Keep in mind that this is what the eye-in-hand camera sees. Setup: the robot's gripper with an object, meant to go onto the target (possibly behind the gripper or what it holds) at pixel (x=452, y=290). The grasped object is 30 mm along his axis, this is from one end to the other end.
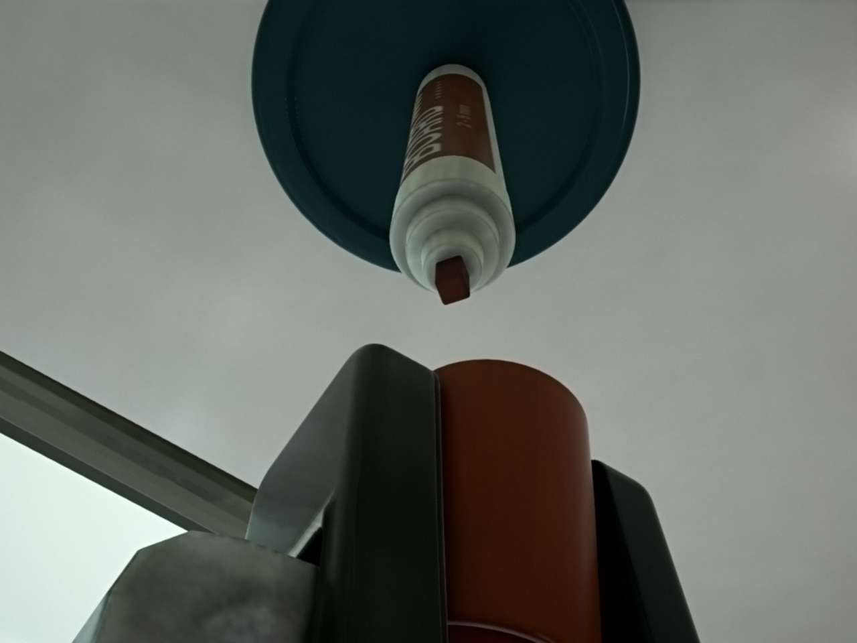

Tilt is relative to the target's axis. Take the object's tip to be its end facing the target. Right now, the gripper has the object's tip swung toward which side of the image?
Right

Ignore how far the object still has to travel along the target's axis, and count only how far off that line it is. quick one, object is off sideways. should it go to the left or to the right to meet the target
to the left

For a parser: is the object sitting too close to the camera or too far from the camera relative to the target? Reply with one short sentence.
It is too far from the camera.

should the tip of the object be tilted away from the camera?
yes

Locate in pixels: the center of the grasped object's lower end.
(492, 426)

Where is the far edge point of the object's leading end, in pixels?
(495, 486)

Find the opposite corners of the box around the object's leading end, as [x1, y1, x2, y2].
[398, 356, 589, 486]

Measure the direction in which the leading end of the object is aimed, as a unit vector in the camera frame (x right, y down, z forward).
[0.12, -0.65, 0.75]

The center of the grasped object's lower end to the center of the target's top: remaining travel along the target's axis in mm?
26.8 mm

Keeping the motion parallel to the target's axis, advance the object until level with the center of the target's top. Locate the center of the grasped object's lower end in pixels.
(482, 305)

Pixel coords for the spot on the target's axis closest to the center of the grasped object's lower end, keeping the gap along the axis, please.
(452, 407)
